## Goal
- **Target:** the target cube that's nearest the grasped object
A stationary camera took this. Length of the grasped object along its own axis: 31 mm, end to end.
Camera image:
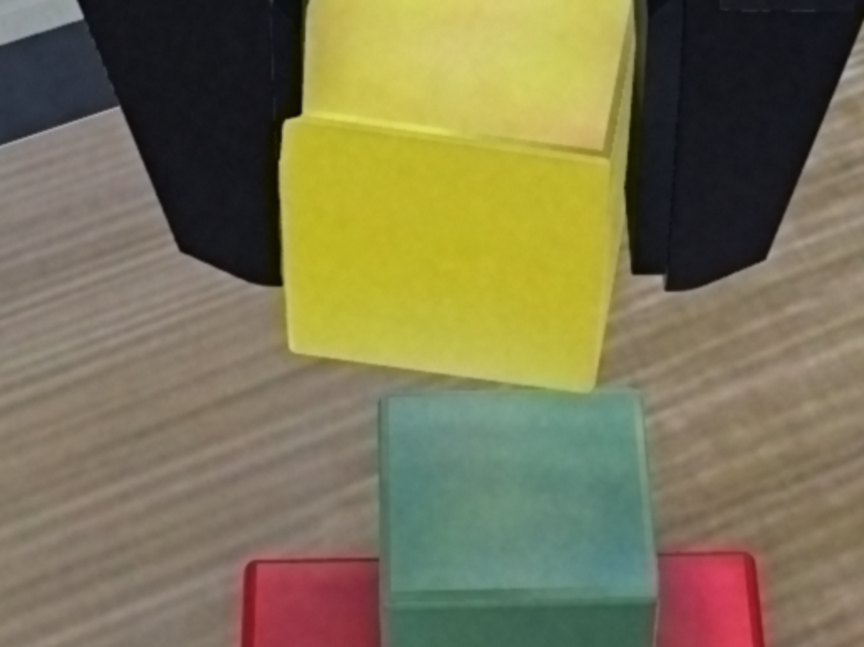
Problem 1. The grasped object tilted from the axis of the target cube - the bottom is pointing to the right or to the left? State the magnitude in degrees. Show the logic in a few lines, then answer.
Bottom at [465, 265]
30 mm back along its center line: [470, 28]
If it were straight, that would be at [464, 28]
The difference has a component of 6.1 px to the right
At about 11.53 px/mm, that's 6.1 / 11.53 = 0.5 mm
Its tail end leans asin(0.5 / 30) = 1° that way, so its bottom points to the left
Answer: 1° left
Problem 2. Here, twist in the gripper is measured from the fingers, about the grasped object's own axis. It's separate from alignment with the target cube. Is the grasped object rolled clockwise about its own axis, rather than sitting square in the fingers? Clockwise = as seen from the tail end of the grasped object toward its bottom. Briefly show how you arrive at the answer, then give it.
Across its bottom, its midline runs from [316, 244] to [613, 286]
Square in the fingers, that would run from [314, 263] to [614, 267]
So it's rolled about 10° clockwise
Answer: Yes
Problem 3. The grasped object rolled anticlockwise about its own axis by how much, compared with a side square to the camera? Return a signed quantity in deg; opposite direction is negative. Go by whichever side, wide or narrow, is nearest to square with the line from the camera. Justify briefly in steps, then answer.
Across its bottom, its midline runs from [316, 244] to [613, 286]
Square to the camera, that would run from [314, 260] to [614, 270]
So it's rolled about 8° clockwise
Answer: -8
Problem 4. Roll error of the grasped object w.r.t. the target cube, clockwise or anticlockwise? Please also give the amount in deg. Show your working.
Across its bottom, its midline runs from [316, 244] to [613, 286]
Matched to the target cube, that would run from [314, 265] to [614, 265]
So it's rolled about 11° clockwise
Answer: 11° clockwise
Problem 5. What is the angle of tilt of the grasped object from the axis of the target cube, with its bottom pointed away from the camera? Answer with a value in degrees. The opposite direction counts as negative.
0
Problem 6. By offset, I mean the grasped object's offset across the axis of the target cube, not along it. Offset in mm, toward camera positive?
-0.9 mm
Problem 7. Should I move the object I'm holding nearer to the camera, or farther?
I should move it nearer.
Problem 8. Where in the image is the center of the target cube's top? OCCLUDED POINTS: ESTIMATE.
[515, 488]
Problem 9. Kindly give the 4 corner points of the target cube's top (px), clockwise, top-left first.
[376, 386], [643, 381], [662, 597], [378, 604]
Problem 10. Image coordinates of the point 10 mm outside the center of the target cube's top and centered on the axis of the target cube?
[517, 428]
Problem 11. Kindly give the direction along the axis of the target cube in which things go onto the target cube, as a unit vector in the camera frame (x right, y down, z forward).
[-0.07, 0.61, 0.79]
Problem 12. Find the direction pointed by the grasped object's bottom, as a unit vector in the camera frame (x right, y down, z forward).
[-0.09, 0.61, 0.79]
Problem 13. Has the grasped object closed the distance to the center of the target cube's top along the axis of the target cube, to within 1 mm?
No
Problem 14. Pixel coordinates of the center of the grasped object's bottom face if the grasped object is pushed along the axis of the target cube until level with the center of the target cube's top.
[465, 481]
